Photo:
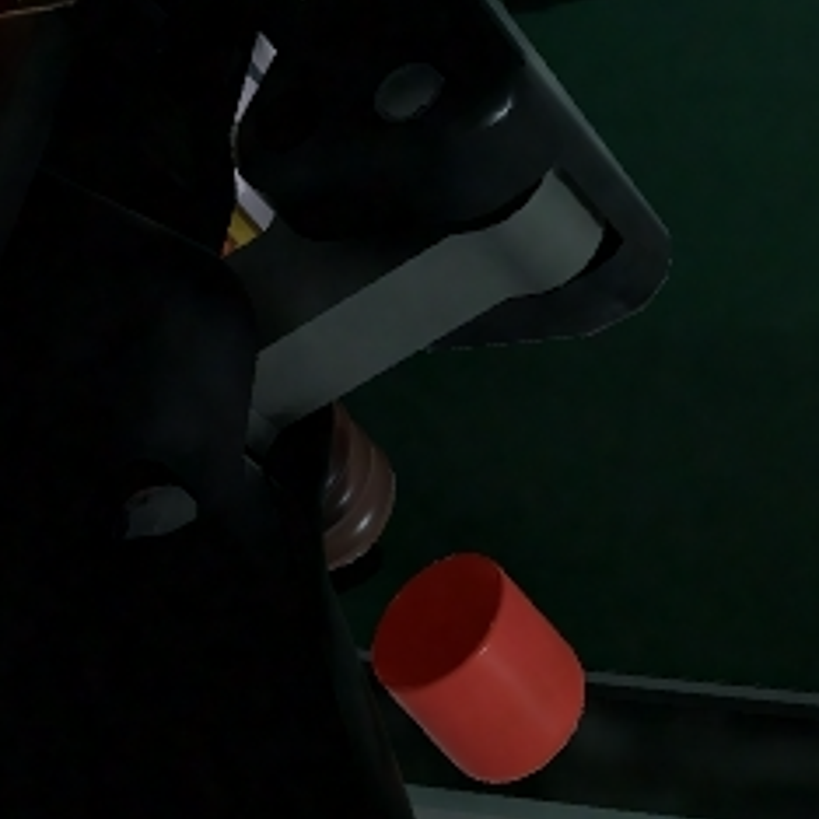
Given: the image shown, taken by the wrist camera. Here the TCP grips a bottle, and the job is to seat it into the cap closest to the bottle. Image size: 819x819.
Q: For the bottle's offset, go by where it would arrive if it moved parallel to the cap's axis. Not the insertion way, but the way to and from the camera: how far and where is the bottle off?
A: 9 mm too close to the camera
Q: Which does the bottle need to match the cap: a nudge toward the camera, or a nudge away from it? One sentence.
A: It needs a nudge away from the camera.
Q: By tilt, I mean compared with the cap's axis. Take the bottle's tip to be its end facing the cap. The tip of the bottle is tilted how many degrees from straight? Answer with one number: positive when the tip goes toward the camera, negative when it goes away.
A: -14°
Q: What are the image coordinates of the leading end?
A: (335, 509)
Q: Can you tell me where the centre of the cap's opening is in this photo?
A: (435, 618)
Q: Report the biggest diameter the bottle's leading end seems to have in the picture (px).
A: 146
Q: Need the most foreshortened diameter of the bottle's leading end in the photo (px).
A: 105
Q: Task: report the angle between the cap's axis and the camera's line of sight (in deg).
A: 60
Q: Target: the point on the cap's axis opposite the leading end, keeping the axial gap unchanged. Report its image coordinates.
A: (319, 489)
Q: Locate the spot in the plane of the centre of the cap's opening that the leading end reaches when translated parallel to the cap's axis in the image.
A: (456, 644)
